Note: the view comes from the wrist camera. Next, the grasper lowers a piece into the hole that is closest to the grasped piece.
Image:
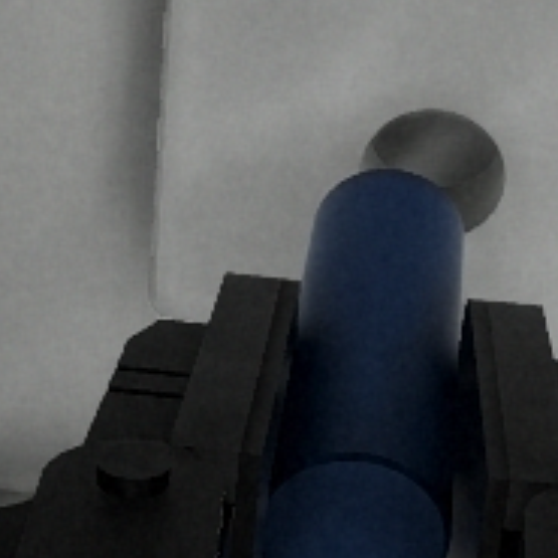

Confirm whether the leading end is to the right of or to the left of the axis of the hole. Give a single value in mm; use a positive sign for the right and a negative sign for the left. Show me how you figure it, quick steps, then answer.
Leading end at [388, 233], hole at [432, 176]
Gap along the axis ≈ 20.9 mm
Pushed straight in, it lands at [398, 148]
Its miss has a component of 36.1 px to the left
Scale that way ≈ 8.62 px/mm
Offset = 36.1 / 8.62 = 4.2 mm
Final answer: -4.2
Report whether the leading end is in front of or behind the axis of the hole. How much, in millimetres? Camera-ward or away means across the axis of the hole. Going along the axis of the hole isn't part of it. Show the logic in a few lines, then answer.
Leading end at [388, 233], hole at [432, 176]
Gap along the axis ≈ 20.9 mm
Pushed straight in, it lands at [398, 148]
Its miss has a component of 24.5 px toward the viewer
Scale that way ≈ 7.73 px/mm
Offset = 24.5 / 7.73 = 3.2 mm
Final answer: In front, 3.2 mm
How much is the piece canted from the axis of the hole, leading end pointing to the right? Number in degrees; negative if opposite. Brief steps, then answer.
Leading end at [388, 233]
30 mm back along its center line: [370, 396]
If it were straight, that would be at [369, 390]
The difference has a component of 1.6 px to the right
At about 11.06 px/mm, that's 1.6 / 11.06 = 0.1 mm
Its back end leans asin(0.1 / 30) = 0° that way
Final answer: 0
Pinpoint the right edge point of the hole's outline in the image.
[504, 183]
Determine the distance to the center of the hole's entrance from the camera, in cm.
21.0 cm
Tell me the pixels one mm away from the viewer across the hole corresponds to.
7.7
